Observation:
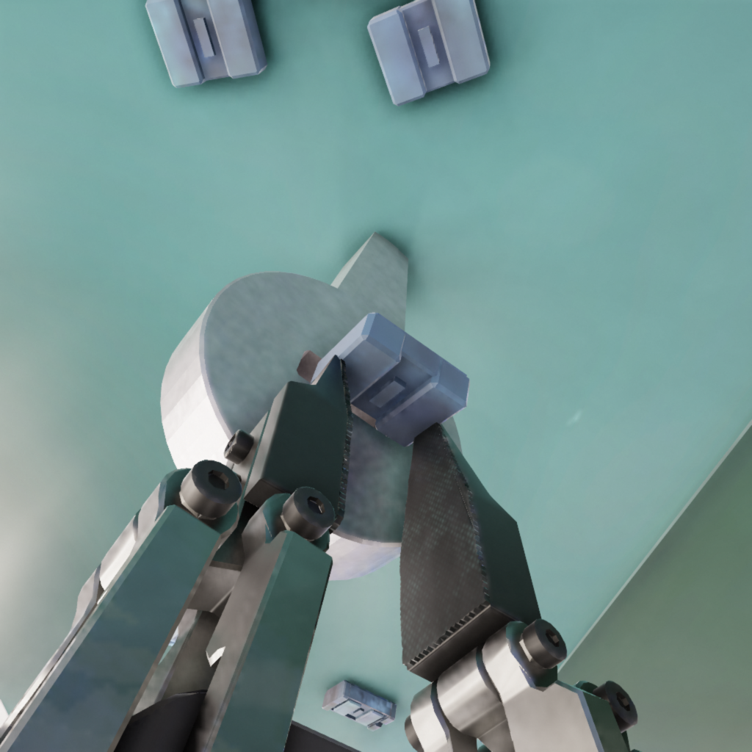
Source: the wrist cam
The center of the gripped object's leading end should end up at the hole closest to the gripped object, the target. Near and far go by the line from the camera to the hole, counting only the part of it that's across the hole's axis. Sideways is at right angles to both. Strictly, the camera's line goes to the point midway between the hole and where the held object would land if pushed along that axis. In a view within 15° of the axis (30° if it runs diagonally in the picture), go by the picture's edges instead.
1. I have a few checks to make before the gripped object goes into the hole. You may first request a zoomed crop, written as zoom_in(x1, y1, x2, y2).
zoom_in(250, 290, 480, 520)
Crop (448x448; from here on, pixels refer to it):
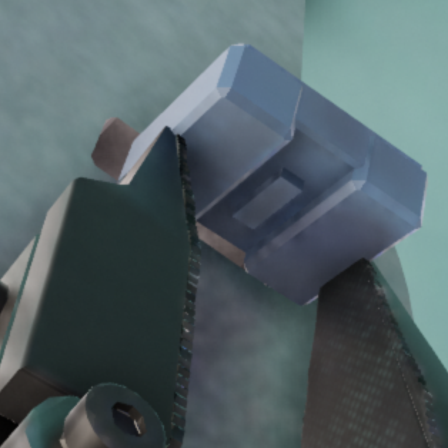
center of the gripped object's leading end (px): (217, 225)
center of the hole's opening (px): (192, 202)
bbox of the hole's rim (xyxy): [89, 111, 286, 292]
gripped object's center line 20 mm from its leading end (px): (313, 147)
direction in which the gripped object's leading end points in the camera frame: [-0.57, 0.48, 0.67]
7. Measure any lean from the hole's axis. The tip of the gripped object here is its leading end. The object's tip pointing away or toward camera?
away
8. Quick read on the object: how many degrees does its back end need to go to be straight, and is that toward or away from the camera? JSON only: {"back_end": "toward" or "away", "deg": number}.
{"back_end": "away", "deg": 8}
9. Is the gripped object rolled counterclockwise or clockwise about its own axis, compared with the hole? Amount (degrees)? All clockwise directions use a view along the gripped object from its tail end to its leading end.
counterclockwise, 2 deg
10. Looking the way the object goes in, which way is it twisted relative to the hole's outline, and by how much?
Counterclockwise, 2°
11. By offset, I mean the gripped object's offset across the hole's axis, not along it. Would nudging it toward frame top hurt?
No
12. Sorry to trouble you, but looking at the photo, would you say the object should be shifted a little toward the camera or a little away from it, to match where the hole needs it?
away
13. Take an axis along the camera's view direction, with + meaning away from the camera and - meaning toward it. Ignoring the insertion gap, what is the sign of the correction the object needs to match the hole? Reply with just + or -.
+
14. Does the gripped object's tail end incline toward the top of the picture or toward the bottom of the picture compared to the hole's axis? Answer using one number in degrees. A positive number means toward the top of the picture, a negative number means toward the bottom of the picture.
-1
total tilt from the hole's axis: 8 deg
